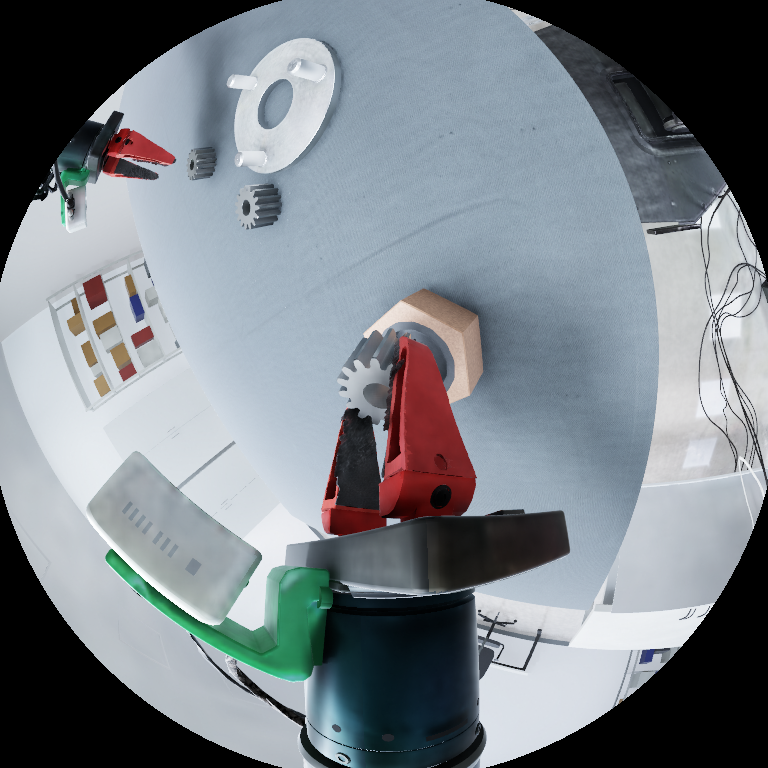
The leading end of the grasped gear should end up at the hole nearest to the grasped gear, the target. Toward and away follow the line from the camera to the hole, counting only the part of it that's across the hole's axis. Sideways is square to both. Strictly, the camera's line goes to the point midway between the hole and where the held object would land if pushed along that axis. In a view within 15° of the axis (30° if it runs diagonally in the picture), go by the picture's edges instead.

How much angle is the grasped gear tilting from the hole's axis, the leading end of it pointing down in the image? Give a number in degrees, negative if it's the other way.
-15
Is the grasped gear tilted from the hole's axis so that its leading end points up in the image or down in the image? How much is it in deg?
15° up
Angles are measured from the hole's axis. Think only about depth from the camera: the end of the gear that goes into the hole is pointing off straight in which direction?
Away from the camera
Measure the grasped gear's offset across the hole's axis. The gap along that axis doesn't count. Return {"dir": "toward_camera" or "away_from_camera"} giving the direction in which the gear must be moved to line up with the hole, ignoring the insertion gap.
{"dir": "away_from_camera"}
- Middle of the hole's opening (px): (413, 362)
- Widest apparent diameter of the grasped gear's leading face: 80 px
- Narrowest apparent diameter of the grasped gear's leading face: 62 px
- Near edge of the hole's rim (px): (436, 342)
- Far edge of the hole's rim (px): (395, 379)
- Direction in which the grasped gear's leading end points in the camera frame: [0.29, -0.63, 0.72]
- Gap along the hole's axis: 26.8 mm
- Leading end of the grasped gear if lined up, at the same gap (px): (391, 384)
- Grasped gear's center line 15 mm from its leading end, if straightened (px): (378, 377)
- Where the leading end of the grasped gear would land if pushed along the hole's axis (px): (417, 343)
